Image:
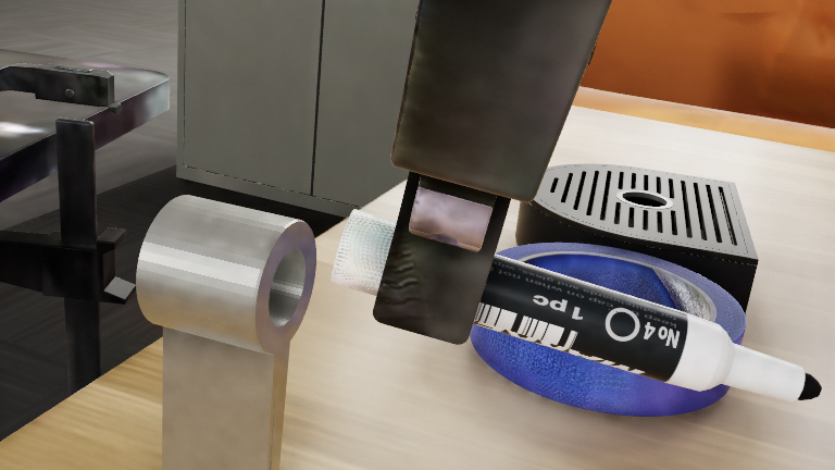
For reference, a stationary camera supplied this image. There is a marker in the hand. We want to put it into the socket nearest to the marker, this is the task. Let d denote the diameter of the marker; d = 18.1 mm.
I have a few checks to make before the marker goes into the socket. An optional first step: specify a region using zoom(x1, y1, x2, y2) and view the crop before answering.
zoom(170, 0, 590, 420)
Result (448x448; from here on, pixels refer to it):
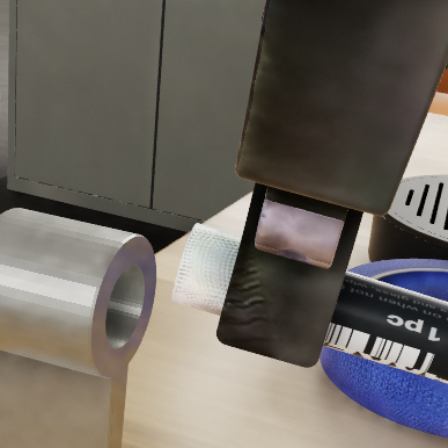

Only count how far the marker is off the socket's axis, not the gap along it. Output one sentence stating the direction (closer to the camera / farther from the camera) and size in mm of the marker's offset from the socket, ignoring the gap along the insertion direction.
The marker is 8.5 mm closer to the camera.

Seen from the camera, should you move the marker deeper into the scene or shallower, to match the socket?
Deeper

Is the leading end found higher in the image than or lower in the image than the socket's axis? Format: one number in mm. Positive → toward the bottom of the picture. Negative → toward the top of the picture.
-12.9

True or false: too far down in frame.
False

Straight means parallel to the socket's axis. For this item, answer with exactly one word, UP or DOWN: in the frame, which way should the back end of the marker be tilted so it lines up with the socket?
UP

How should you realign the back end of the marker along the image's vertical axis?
Tilt it up

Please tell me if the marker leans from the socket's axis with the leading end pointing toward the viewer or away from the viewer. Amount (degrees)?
toward, 15 deg

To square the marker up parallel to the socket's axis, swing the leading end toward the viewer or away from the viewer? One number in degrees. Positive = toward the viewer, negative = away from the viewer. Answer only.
-15
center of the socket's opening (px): (125, 306)
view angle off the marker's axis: 85 deg
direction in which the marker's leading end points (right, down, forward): [-0.96, -0.29, 0.02]
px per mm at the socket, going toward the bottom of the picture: 4.3
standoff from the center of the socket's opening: 14.6 mm
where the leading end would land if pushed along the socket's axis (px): (124, 248)
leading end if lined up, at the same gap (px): (183, 320)
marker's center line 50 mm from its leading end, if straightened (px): (405, 312)
